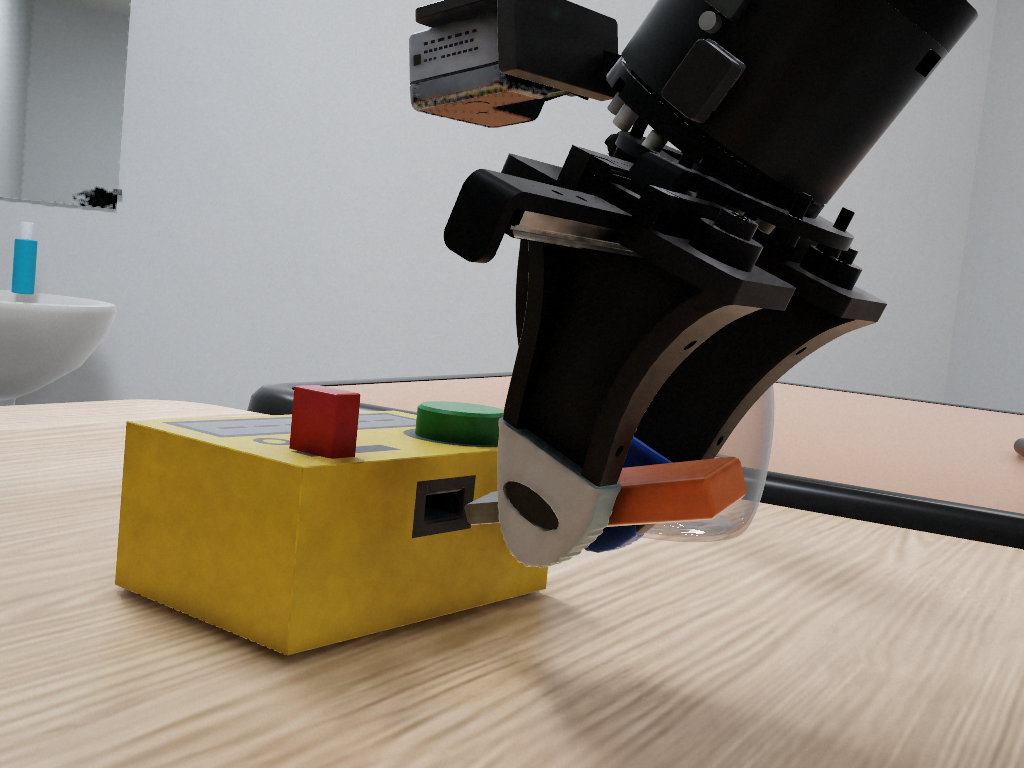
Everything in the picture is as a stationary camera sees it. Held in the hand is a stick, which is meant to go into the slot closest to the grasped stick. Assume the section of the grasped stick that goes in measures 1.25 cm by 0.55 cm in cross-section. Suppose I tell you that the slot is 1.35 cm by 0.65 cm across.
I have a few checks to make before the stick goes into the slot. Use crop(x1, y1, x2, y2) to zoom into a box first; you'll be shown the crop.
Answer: crop(390, 430, 500, 540)
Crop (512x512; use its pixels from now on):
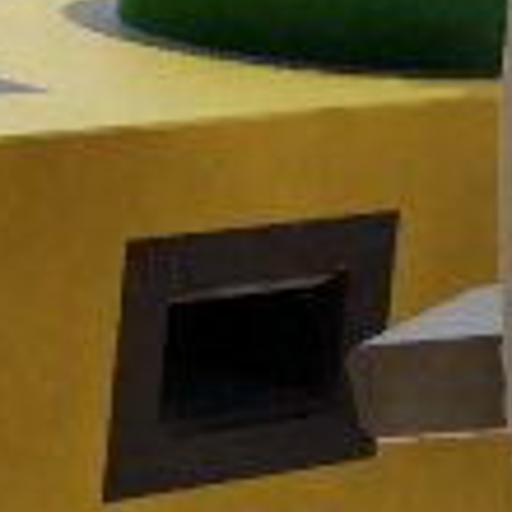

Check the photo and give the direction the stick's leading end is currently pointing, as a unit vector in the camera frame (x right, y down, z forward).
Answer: [-0.80, 0.13, 0.58]

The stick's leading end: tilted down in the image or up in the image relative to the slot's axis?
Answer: down

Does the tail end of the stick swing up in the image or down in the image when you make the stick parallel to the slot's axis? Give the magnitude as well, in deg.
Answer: down, 15 degrees

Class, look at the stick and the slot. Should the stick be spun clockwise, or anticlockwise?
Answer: clockwise

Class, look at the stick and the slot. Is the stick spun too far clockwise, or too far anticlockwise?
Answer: anticlockwise

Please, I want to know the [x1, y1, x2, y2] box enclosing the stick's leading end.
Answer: [331, 287, 482, 445]

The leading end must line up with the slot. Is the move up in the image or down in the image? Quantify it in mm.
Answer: down, 2 mm

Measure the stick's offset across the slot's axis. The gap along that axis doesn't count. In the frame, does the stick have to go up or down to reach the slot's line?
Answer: It has to go down in the frame.

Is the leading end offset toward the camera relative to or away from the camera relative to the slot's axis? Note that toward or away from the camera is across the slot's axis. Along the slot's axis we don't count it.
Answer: toward

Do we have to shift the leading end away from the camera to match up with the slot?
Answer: yes

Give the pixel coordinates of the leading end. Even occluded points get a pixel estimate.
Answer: [408, 365]

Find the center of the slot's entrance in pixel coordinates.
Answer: [254, 352]

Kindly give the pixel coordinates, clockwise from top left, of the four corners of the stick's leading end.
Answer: [331, 349], [461, 287], [482, 380], [354, 445]

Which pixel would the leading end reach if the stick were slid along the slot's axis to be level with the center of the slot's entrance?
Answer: [253, 325]

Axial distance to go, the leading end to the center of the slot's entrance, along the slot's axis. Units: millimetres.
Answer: 12 mm
